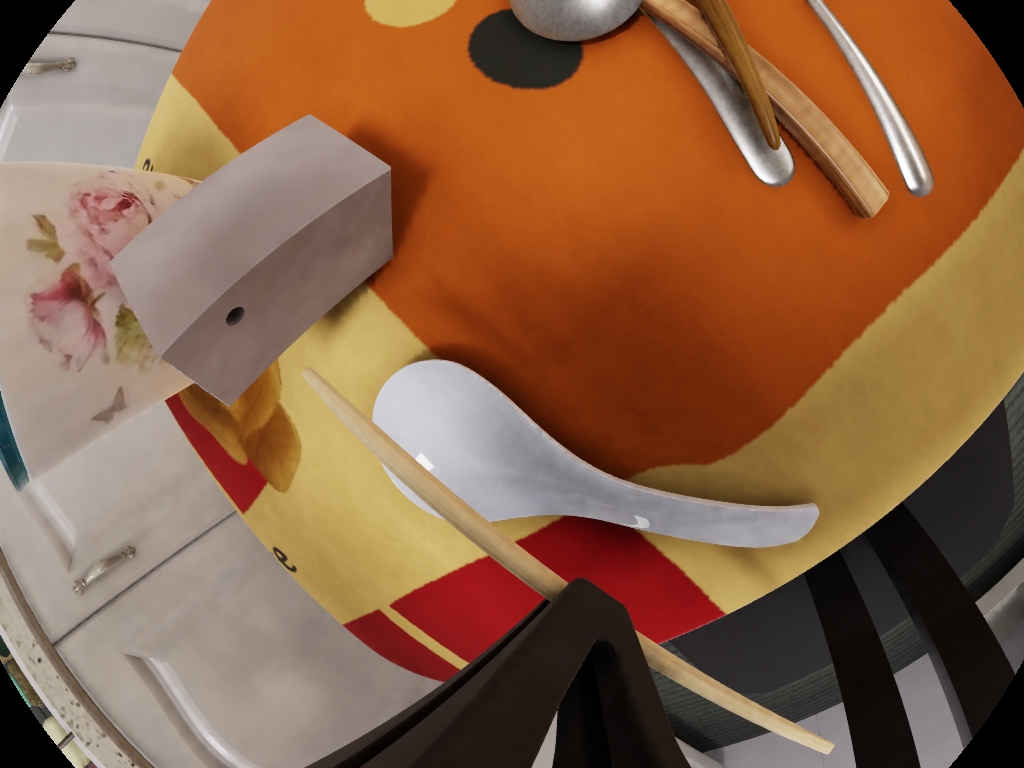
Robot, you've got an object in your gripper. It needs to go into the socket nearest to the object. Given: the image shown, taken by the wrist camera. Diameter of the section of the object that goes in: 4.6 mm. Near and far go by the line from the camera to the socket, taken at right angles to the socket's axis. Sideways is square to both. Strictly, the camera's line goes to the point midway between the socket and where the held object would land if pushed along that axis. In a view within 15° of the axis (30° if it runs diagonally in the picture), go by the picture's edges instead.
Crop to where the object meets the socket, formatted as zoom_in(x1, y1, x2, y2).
zoom_in(190, 240, 420, 470)
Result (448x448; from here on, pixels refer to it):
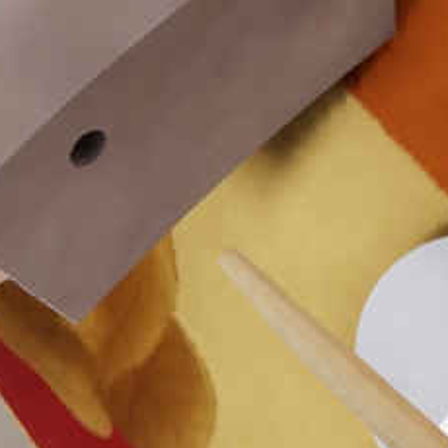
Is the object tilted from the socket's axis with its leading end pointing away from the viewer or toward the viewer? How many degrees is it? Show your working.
Leading end at (225, 254)
20 mm back along its center line: (351, 380)
If it were straight, that would be at (350, 380)
The difference has a component of 0.1 px toward the viewer
At about 2.13 px/mm, that's 0.1 / 2.13 = 0.0 mm
Its back end leans asin(0.0 / 20) = 0° that way
Answer: 0 deg
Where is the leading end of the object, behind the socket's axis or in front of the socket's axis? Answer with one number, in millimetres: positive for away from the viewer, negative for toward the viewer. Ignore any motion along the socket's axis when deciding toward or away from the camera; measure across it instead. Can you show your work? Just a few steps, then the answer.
Leading end at (225, 254), socket at (88, 148)
Gap along the axis ≈ 21.7 mm
Pushed straight in, it lands at (118, 136)
Its miss has a component of 12.1 px away from the viewer
Scale that way ≈ 4.93 px/mm
Offset = 12.1 / 4.93 = 2.5 mm
Answer: 2.5
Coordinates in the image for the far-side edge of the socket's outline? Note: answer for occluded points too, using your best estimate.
(96, 158)
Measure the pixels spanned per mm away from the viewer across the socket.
5.0
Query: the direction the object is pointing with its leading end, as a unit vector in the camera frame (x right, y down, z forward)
[-0.76, -0.65, 0.04]
